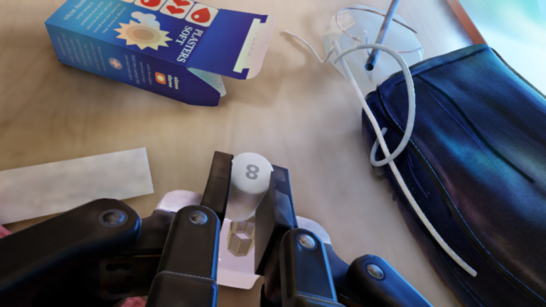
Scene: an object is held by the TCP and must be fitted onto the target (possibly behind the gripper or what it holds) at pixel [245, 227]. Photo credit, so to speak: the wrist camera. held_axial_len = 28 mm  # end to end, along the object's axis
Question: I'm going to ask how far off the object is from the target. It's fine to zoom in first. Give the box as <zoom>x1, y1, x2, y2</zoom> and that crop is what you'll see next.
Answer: <zoom>160, 150, 280, 270</zoom>
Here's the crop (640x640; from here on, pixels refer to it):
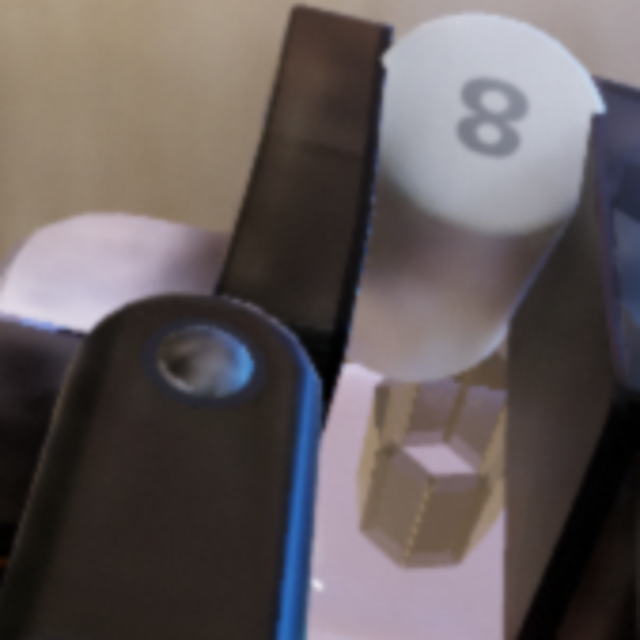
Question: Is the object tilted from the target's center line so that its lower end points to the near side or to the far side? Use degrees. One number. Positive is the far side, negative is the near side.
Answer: -2
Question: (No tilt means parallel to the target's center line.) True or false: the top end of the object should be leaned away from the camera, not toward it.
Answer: False
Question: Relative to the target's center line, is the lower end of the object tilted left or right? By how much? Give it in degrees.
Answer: 6° left
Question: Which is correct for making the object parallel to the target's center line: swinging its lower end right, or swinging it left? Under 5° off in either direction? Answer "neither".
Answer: right
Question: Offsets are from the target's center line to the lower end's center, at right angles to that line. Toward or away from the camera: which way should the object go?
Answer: Toward the camera
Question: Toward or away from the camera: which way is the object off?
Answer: Away from the camera
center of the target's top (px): (454, 413)
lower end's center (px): (411, 276)
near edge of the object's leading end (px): (384, 377)
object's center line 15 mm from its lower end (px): (451, 196)
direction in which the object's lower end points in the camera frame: [-0.29, 0.52, 0.81]
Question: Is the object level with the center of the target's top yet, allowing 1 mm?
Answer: no
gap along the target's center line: 6.1 mm
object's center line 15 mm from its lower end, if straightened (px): (428, 196)
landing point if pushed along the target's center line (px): (405, 305)
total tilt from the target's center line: 7°
